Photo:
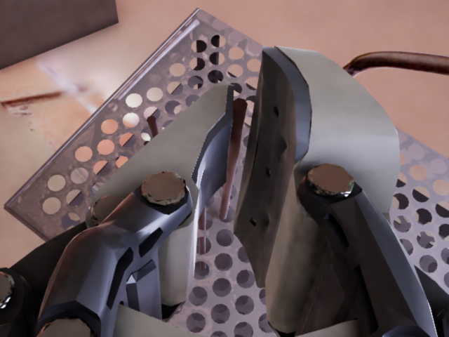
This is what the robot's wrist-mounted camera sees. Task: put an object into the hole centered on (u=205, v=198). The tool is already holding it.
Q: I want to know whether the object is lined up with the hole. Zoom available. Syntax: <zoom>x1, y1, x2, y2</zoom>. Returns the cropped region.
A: <zoom>180, 170, 280, 270</zoom>
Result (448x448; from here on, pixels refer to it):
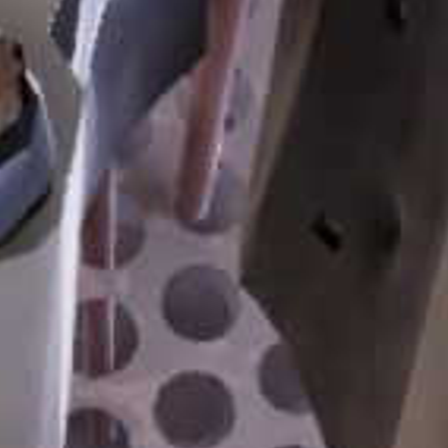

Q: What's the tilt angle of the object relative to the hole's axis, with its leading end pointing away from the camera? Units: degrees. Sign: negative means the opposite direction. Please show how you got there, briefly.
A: If it were straight, the object would be seen about 19° from end-on
It's seen about 13° from end-on
Its top leans 19 - 13 = 6° towards the camera, so its leading end points away from the camera
So: 6

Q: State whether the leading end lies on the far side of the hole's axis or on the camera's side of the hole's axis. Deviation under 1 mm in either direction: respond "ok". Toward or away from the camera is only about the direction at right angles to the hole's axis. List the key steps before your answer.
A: Leading end at (191,206), hole at (114,129)
Gap along the axis ≈ 3.2 mm
Pushed straight in, it lands at (190,217)
Its miss has a component of 85.2 px towards the camera
Scale that way ≈ 9.36 px/mm
Offset = 85.2 / 9.36 = 9.1 mm
So: Camera's side

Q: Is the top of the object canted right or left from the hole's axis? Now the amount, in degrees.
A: 1 degree right
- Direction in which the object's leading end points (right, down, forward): [-0.04, 0.30, 0.95]
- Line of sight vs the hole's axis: 21 degrees
